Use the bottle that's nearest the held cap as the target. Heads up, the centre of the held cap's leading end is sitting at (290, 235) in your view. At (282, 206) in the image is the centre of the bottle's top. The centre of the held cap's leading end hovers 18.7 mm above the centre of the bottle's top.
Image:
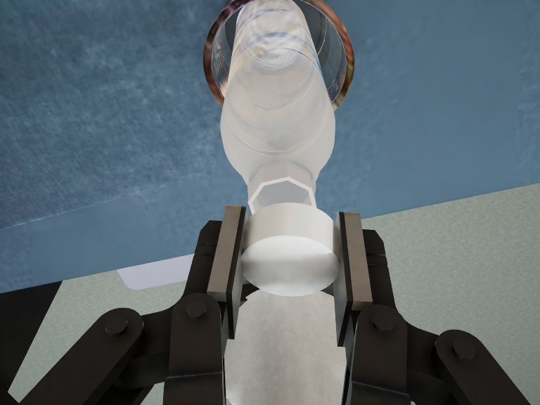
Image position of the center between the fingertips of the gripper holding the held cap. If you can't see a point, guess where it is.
(290, 241)
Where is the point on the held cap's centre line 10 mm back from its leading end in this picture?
(289, 260)
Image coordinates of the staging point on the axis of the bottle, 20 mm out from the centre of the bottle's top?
(285, 242)
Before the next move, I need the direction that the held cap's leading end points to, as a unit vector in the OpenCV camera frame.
[0.07, -0.71, 0.70]
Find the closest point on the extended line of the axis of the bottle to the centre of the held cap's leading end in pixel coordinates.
(284, 239)
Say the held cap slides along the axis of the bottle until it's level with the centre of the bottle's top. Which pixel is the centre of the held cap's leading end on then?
(288, 202)
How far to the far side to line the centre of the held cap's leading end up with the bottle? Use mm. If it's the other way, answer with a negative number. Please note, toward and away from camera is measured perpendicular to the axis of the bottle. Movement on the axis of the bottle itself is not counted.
1.6
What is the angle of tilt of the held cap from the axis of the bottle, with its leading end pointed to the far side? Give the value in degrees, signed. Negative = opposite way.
-10
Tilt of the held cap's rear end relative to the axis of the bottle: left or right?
left
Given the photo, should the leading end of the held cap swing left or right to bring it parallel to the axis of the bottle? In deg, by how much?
left, 5 deg
